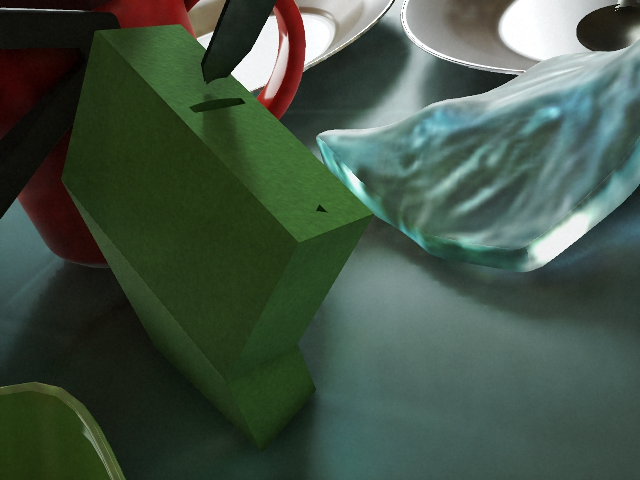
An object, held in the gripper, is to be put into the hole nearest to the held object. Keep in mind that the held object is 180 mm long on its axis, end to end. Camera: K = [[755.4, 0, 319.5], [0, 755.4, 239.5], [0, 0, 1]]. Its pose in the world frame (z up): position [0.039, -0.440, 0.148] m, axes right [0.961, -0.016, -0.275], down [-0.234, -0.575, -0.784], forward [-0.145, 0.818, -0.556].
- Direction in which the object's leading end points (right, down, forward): [-0.41, 0.43, 0.81]
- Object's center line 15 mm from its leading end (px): [234, 38]

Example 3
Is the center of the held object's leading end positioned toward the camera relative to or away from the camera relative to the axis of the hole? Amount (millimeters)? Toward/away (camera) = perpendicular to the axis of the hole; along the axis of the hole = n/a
7.3 mm away

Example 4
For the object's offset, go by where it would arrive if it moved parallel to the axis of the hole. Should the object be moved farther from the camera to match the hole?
No
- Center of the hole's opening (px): [217, 104]
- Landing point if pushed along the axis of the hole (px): [212, 84]
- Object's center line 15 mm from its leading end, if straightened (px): [234, 23]
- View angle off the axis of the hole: 58 degrees

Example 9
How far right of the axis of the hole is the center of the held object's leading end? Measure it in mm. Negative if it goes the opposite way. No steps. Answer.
-2.5

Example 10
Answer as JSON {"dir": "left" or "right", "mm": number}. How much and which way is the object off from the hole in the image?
{"dir": "left", "mm": 2.5}

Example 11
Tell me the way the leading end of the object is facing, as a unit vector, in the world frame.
[-0.61, 0.42, -0.67]
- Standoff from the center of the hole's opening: 1.8 mm
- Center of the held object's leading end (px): [214, 78]

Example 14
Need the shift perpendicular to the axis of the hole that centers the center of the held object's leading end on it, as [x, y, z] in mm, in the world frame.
[1.2, -7.4, -2.0]

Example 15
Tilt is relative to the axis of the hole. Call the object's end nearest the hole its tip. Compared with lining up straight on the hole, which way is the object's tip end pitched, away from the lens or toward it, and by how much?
Away from the lens, 19°

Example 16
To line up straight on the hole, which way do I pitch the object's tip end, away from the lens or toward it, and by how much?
Toward the lens, 19°

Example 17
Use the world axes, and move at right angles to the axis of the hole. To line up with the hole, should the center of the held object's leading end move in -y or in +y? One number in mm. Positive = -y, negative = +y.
+7.4

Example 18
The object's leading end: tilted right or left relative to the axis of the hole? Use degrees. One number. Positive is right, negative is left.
-4

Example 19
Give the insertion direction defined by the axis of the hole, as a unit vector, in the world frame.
[-0.62, 0.11, -0.78]
